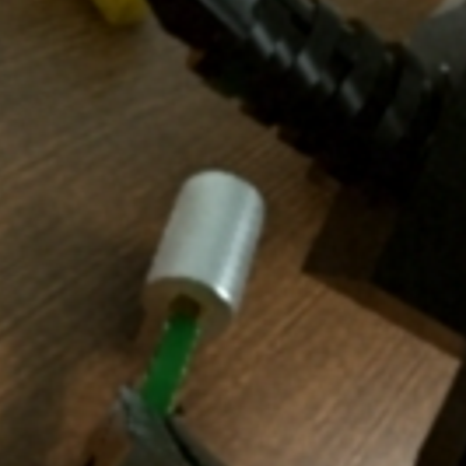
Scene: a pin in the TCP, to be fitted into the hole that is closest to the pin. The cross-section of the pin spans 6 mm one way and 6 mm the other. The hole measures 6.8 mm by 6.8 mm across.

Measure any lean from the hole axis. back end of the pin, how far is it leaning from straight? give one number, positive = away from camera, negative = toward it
+5°
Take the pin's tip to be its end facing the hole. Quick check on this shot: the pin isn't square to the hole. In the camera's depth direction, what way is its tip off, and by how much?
Toward the camera, 5°
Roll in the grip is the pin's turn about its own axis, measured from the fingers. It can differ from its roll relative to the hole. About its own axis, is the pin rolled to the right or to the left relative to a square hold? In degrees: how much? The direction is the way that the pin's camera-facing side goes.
Unclear from this view: somewhere between 23° left and 19° right. A closer look or another angle would help.
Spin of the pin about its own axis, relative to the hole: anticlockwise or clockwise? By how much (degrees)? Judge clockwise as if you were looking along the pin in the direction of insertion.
Unclear from this view: probably between 0° and 41° anticlockwise. A closer look or another angle would help.
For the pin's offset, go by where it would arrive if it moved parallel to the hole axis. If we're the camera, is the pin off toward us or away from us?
away from us
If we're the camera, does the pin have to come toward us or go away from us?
toward us
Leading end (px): (184, 320)
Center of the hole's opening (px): (187, 308)
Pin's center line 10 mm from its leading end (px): (168, 362)
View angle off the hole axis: 51°
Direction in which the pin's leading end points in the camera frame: [0.29, -0.74, 0.61]
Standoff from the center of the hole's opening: 0.2 mm
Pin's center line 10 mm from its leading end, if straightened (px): (171, 360)
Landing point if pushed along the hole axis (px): (185, 319)
